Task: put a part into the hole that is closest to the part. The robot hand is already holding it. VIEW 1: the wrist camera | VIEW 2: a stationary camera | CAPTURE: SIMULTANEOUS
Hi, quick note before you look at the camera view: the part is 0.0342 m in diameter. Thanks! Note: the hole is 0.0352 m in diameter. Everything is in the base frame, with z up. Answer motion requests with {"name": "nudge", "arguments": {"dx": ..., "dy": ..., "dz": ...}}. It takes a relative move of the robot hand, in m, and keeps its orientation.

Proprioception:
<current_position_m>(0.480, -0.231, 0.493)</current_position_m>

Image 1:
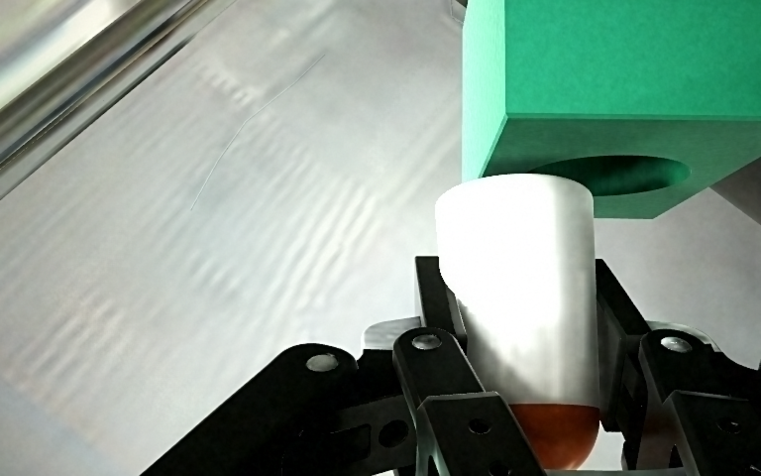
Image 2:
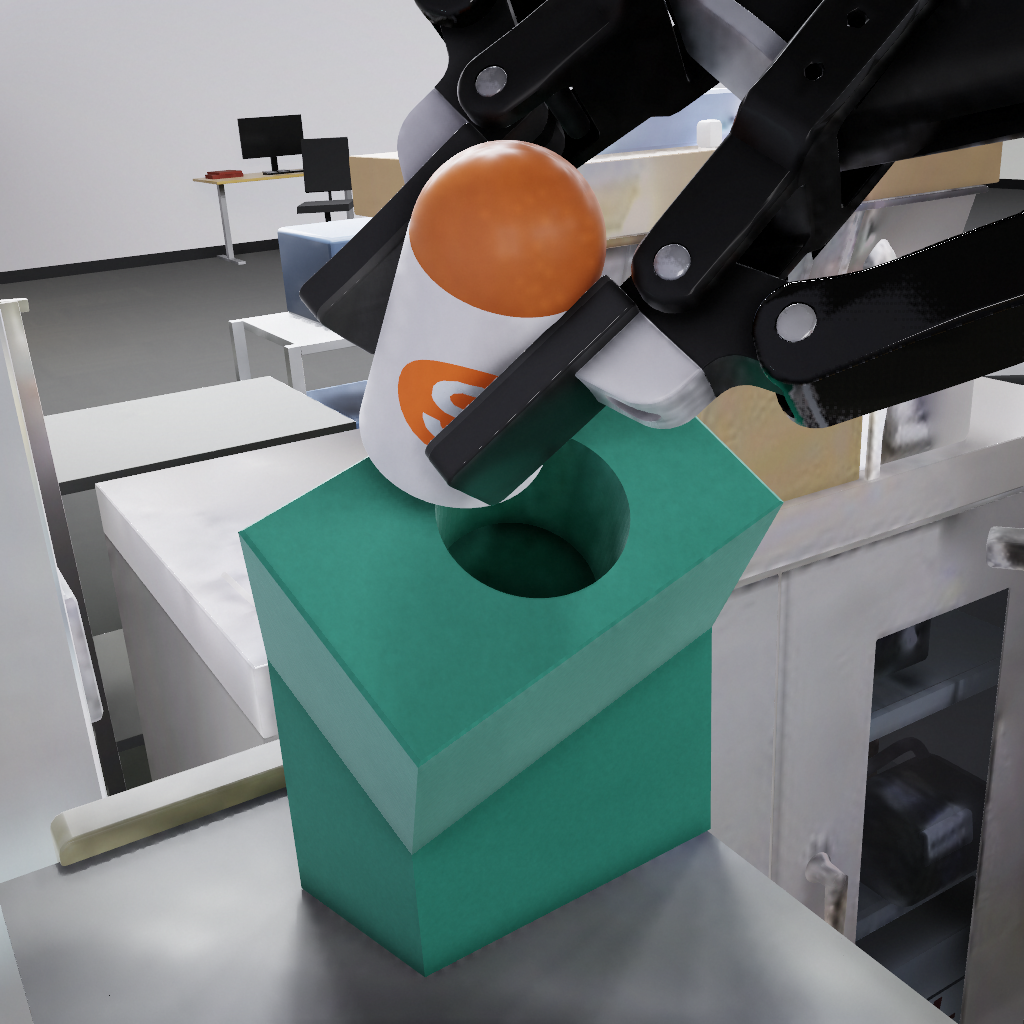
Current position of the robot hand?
(0.480, -0.231, 0.493)
